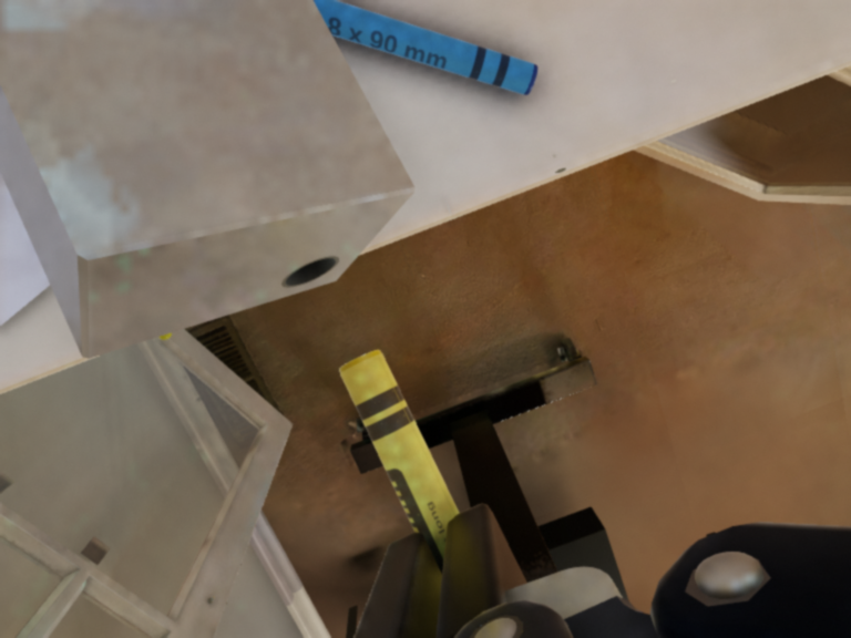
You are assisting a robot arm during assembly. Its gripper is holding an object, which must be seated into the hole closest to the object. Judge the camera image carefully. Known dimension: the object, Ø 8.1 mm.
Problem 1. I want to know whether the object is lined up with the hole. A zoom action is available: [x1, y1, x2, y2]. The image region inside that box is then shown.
[220, 220, 570, 570]
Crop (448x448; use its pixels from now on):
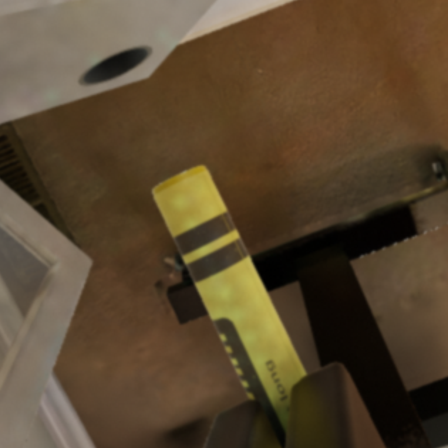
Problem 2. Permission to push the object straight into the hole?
Not yet. Move the object 0.6 mm left and 4.0 mm towards the camera. Then push it straight in.
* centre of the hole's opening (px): [116, 66]
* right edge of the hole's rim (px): [147, 51]
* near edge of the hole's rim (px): [111, 56]
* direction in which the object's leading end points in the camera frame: [-0.44, -0.89, 0.10]
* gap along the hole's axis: 16.6 mm
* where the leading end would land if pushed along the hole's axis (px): [124, 71]
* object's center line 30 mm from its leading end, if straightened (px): [280, 378]
